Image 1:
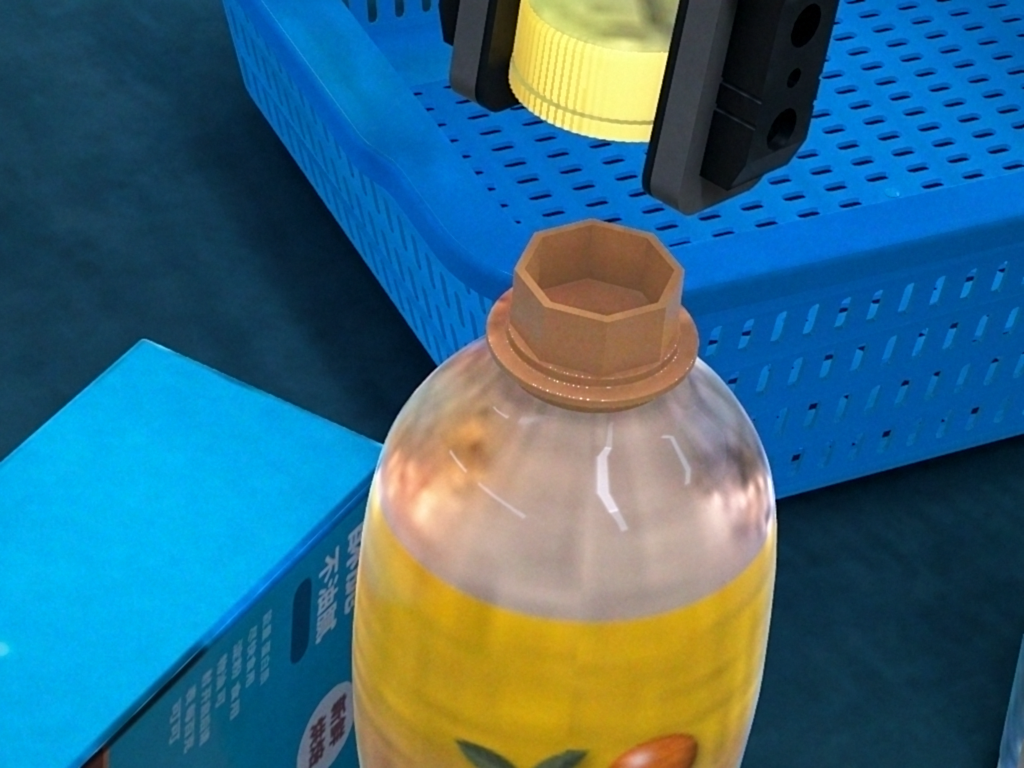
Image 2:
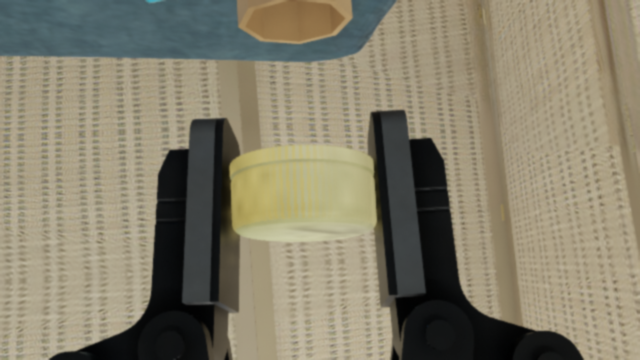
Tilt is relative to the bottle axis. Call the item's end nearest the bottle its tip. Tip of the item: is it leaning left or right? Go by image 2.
Right.
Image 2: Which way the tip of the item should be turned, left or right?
It should be turned to the left.
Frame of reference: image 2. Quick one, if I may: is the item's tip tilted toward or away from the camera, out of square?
Away
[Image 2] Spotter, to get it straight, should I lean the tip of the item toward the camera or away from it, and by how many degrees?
Toward the camera, 5°
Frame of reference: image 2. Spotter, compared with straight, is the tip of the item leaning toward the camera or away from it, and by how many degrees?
Away from the camera, 5°
